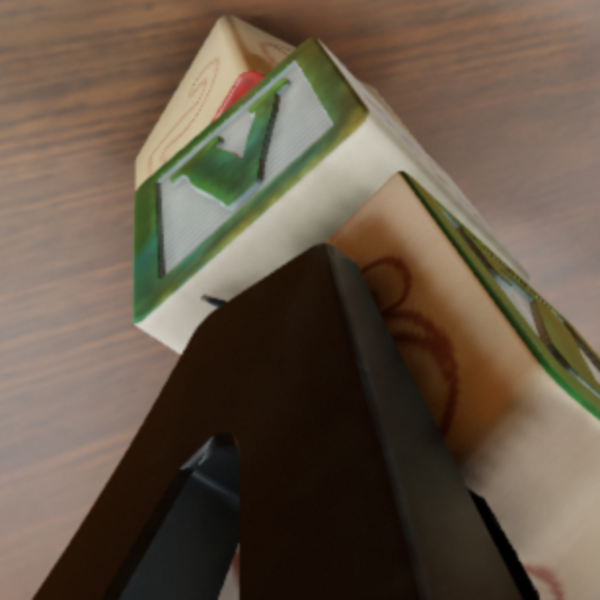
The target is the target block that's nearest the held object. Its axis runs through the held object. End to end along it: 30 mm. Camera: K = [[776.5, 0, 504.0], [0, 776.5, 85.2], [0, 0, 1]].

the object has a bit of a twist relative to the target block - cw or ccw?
ccw

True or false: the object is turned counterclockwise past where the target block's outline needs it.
True

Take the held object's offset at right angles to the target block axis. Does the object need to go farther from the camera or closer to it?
Closer to the camera, by 2 mm.

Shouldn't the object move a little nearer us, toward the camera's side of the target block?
Yes

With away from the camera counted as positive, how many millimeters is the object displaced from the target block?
2 mm
